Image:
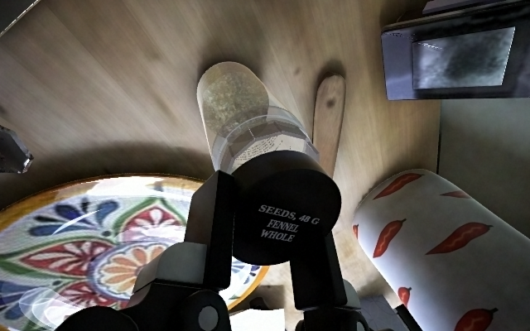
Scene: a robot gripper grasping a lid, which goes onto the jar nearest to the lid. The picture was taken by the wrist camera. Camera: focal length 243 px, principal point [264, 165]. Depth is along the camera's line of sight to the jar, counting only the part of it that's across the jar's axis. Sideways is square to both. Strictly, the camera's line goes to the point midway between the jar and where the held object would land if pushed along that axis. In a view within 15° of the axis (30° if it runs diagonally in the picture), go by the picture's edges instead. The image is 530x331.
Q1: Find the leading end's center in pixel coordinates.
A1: [273, 200]
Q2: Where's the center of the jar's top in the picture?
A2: [274, 176]
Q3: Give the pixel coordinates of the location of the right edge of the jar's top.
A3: [318, 153]
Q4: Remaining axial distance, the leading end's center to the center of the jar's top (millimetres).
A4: 4.6 mm
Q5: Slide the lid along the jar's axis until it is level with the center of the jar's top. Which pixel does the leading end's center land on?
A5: [270, 193]
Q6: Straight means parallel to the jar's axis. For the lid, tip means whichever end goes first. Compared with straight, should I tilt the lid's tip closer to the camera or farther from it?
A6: Closer to the camera.
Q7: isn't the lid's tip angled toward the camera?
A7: no
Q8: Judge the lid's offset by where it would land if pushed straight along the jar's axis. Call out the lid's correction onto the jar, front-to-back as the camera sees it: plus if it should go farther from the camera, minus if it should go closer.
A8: -7.5 mm
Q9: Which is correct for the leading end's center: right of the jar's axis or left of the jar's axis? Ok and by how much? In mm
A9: left, 4.7 mm
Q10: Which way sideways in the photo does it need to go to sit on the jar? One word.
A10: right
